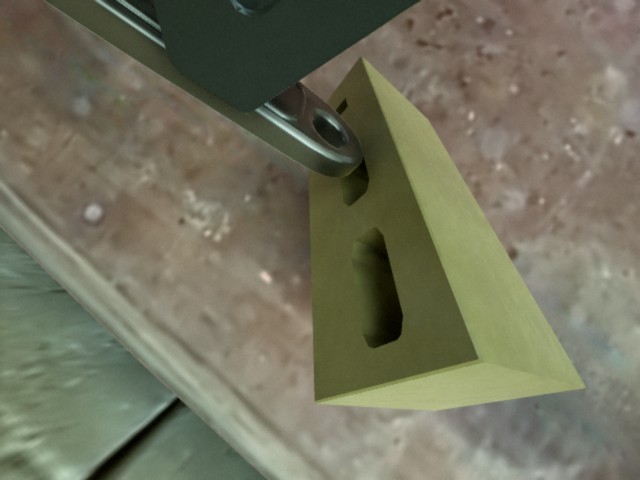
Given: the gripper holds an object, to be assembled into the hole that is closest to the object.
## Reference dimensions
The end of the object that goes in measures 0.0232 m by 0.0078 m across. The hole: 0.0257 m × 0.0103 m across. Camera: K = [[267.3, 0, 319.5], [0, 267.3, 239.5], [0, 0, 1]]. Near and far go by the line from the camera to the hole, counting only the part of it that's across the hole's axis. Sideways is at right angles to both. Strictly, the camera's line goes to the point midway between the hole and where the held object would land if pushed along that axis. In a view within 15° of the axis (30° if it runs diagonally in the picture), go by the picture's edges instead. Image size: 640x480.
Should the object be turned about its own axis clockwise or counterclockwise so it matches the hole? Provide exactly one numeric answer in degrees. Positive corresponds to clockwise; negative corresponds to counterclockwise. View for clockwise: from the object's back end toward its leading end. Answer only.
-5
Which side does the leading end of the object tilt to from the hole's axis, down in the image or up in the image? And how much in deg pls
Down, 1 deg
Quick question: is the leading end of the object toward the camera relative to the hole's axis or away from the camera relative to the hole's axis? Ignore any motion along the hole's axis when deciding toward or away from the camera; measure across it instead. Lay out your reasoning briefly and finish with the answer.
Leading end at (357,162), hole at (351,170)
Gap along the axis ≈ 2.5 mm
Pushed straight in, it lands at (364,166)
Its miss has a component of 8.2 px toward the camera
Scale that way ≈ 1.71 px/mm
Offset = 8.2 / 1.71 = 4.8 mm
=> Toward
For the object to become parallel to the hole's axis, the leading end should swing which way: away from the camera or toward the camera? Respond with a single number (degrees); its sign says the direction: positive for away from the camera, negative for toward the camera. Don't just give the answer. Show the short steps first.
Leading end at (357,162)
50 mm back along its center line: (164,23)
If it were straight, that would be at (157,25)
The difference has a component of 5.2 px away from the camera
At about 1.39 px/mm, that's 5.2 / 1.39 = 3.7 mm
Its back end leans asin(3.7 / 50) = 4° that way, so its leading end points toward the camera
=> +4
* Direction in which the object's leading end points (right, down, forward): [0.80, 0.40, 0.44]
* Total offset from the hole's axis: 5.5 mm
